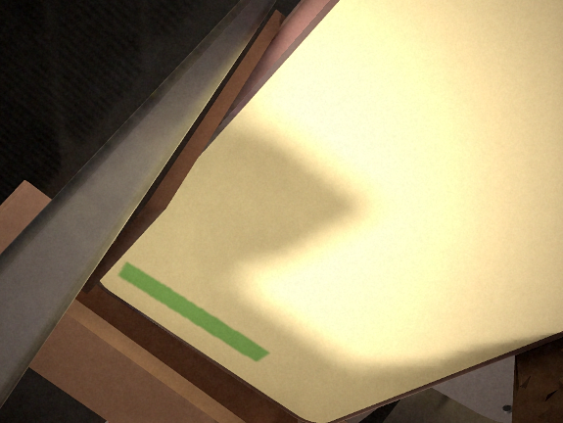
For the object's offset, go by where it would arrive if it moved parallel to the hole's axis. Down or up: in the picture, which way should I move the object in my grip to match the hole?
up
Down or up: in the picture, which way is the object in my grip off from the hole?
down
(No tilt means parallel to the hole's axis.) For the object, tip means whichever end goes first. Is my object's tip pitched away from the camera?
Yes.
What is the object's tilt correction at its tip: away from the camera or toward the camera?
The tip needs 8° toward the camera.
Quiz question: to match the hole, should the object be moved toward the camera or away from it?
Toward it
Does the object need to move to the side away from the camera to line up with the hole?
No
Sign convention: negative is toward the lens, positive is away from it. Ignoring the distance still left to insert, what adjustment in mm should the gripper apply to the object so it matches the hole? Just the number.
-5.4
